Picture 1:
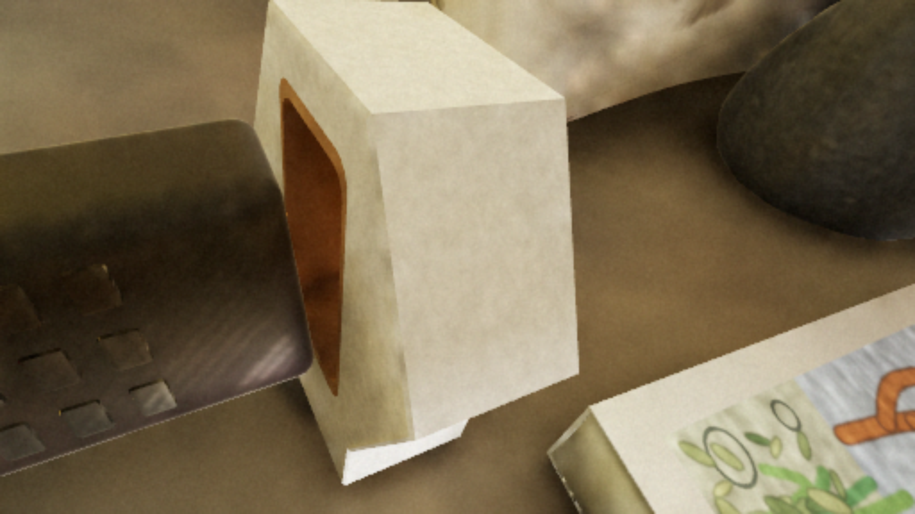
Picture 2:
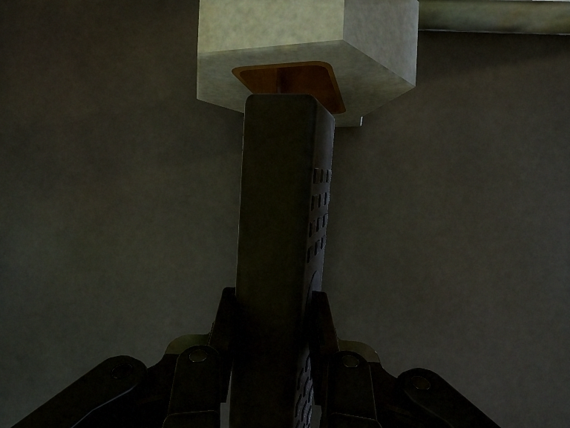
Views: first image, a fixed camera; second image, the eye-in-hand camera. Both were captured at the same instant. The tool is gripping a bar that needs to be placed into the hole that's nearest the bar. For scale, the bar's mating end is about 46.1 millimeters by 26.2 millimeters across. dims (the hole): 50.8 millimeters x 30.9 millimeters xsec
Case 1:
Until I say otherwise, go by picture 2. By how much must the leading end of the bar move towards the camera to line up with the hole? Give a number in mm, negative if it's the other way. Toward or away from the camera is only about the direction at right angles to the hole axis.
0

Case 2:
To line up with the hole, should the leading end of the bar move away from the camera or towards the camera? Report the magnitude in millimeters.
0 mm

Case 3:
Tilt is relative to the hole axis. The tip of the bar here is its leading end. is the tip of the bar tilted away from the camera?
no

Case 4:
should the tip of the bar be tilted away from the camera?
yes

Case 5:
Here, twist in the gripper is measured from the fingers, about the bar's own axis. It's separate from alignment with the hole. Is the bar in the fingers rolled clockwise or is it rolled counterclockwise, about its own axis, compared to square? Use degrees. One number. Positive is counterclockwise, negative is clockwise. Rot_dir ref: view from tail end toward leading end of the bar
19

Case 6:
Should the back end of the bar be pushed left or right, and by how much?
Right, 2°

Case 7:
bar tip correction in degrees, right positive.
-2
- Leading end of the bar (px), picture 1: [288, 251]
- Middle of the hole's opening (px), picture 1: [309, 249]
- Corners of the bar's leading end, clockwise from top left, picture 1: [252, 114], [283, 187], [319, 371], [291, 291]
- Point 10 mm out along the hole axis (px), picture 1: [255, 259]
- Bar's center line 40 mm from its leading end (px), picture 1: [35, 314]
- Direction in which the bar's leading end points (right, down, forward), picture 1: [0.90, -0.26, 0.36]
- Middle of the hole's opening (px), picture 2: [296, 94]
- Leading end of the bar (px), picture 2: [295, 104]
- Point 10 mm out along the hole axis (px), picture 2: [295, 119]
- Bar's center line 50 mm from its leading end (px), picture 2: [287, 228]
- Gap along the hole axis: 4 mm
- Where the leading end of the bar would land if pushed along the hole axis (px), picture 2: [296, 94]
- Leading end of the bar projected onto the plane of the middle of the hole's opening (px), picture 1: [309, 247]
